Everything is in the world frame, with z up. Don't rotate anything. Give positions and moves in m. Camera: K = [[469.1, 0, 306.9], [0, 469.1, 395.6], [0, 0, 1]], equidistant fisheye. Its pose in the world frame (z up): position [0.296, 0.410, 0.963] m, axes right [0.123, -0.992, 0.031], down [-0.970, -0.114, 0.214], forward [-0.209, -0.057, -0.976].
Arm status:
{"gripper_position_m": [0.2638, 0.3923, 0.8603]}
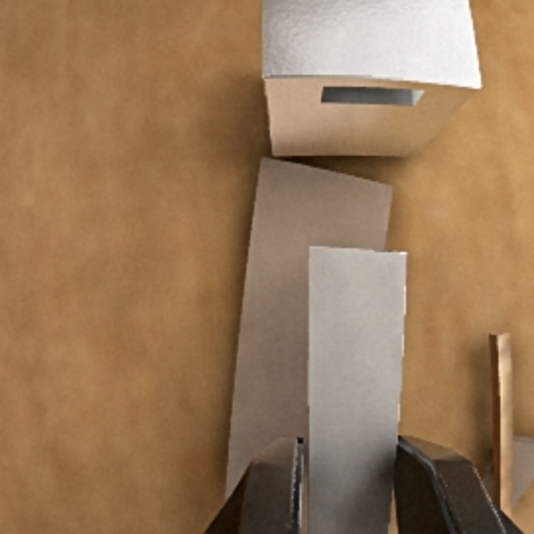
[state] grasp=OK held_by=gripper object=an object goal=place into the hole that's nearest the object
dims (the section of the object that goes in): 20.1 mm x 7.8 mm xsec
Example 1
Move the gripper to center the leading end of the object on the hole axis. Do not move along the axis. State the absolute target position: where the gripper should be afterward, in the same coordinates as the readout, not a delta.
[0.2645, 0.3877, 0.8582]
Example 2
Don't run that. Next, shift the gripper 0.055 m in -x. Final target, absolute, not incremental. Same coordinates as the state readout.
[0.2088, 0.3923, 0.8603]
